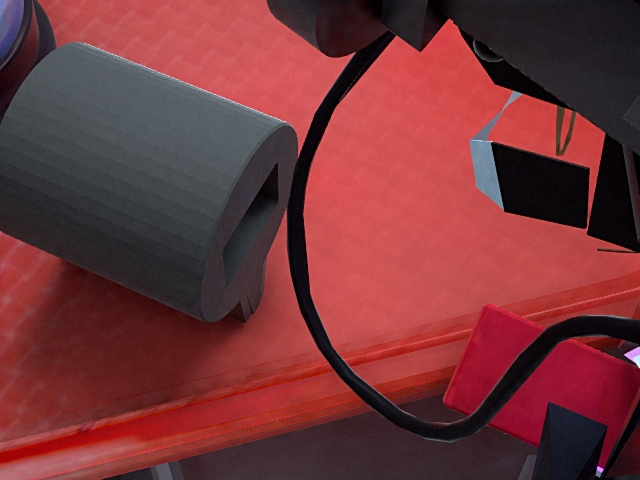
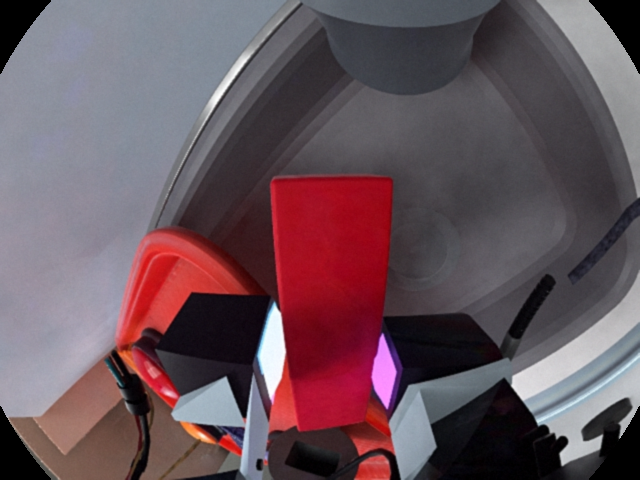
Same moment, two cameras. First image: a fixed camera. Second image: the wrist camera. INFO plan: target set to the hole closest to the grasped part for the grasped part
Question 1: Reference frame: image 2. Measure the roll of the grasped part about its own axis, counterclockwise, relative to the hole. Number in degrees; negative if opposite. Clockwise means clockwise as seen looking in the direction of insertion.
28

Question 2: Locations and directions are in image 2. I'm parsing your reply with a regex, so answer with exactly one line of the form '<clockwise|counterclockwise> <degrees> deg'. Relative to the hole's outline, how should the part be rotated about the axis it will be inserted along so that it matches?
clockwise 28 deg
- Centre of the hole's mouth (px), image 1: (251, 224)

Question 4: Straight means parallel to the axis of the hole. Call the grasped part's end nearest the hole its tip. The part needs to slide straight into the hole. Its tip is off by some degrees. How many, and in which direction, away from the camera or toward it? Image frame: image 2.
6 degrees, toward the camera.

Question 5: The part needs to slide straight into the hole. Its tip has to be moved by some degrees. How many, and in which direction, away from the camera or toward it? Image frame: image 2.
6 degrees, away from the camera.

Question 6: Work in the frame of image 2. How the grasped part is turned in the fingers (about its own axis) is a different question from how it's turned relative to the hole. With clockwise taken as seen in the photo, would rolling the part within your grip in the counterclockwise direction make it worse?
Yes

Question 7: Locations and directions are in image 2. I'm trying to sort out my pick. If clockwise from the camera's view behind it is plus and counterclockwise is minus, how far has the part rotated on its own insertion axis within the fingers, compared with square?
-9°

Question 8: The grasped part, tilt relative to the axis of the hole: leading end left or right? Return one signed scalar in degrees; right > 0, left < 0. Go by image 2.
0
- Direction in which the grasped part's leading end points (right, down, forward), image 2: [0.02, 0.95, 0.30]
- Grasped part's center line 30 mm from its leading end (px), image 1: (587, 407)
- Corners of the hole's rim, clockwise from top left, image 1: (277, 160), (278, 201), (226, 288), (222, 250)
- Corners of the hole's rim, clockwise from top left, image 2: (295, 440), (341, 453), (332, 479), (283, 464)
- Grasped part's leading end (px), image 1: (463, 353)
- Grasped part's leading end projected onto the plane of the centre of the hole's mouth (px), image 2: (327, 453)
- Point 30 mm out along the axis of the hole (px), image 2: (310, 443)

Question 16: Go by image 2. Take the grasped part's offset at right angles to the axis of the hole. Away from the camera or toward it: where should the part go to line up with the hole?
Toward it

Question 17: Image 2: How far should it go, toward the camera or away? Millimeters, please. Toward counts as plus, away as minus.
+3.9 mm
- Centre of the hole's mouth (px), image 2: (313, 459)
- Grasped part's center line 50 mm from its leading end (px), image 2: (329, 308)
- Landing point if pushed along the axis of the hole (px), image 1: (241, 258)
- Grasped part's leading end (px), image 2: (328, 413)
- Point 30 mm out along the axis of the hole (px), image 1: (368, 273)
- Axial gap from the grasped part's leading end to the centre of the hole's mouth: 56.8 mm
